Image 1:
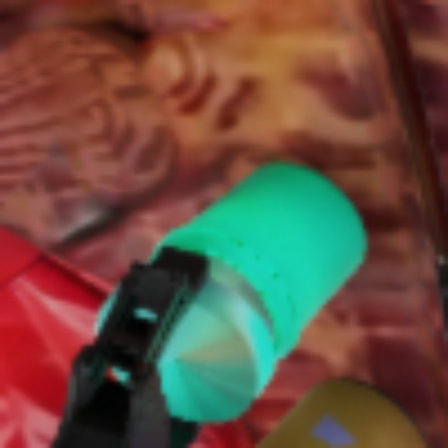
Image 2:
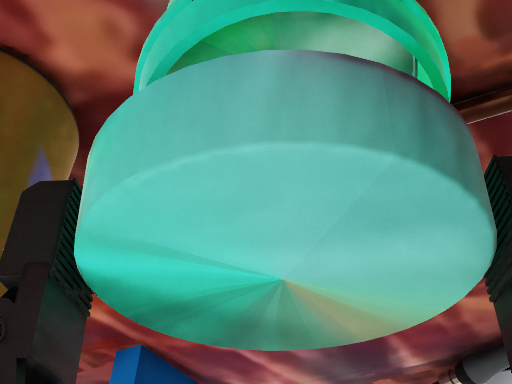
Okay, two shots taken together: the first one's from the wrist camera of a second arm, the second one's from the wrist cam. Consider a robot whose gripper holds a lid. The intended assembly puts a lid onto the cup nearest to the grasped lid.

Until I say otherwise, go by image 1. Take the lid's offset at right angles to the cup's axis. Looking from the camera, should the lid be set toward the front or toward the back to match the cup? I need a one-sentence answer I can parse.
It should be set toward the front.
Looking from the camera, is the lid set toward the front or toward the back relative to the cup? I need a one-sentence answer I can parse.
It is set toward the back.
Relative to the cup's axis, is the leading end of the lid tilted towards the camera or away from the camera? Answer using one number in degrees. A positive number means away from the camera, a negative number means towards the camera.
+4
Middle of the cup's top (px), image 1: [211, 309]
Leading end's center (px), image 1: [192, 334]
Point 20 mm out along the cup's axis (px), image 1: [182, 337]
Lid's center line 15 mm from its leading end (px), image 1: [175, 358]
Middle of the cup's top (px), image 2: [292, 145]
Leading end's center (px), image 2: [280, 200]
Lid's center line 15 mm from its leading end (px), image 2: [283, 277]
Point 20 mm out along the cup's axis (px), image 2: [296, 222]
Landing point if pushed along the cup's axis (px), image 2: [278, 147]
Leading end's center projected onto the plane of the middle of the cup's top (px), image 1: [212, 314]
